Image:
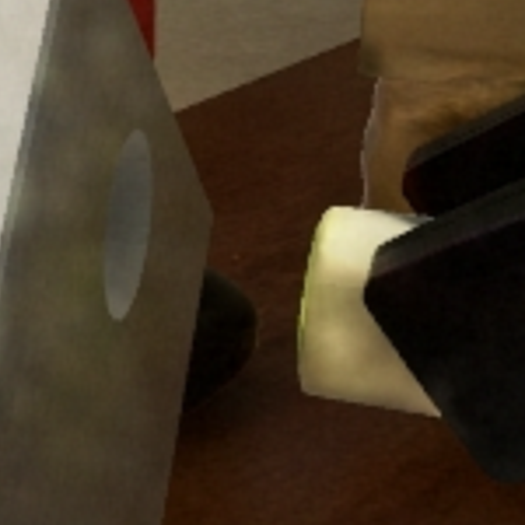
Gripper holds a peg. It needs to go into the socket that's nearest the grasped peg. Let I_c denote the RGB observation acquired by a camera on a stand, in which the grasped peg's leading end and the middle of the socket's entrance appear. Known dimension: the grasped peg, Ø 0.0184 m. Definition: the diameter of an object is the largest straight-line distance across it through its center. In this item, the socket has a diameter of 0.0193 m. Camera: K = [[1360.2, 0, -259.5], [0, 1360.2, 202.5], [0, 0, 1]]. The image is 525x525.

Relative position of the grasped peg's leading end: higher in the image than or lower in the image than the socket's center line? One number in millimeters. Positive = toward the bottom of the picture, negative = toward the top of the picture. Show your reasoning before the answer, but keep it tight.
Leading end at (310, 298), socket at (129, 225)
Gap along the axis ≈ 17.2 mm
Pushed straight in, it lands at (132, 276)
Its miss has a component of 51.0 px toward the bottom of the picture
Scale that way ≈ 9.77 px/mm
Offset = 51.0 / 9.77 = 5.2 mm
Answer: 5.2
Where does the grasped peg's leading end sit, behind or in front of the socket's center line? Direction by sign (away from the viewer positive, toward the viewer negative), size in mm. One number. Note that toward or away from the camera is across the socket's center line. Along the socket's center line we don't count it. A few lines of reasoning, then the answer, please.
Leading end at (310, 298), socket at (129, 225)
Gap along the axis ≈ 17.2 mm
Pushed straight in, it lands at (132, 276)
Its miss has a component of 9.2 px away from the viewer
Scale that way ≈ 2.2 px/mm
Offset = 9.2 / 2.2 = 4.2 mm
Answer: 4.2
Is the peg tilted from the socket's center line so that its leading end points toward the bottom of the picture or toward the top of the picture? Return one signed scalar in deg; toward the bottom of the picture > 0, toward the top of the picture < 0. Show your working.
Leading end at (310, 298)
10 mm back along its center line: (424, 315)
If it were straight, that would be at (424, 313)
The difference has a component of 2.1 px toward the bottom of the picture
At about 10.62 px/mm, that's 2.1 / 10.62 = 0.2 mm
Its back end leans asin(0.2 / 10) = 1° that way, so its leading end points toward the top of the picture
Answer: -1
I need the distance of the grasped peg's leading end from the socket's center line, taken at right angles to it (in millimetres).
6.7 mm
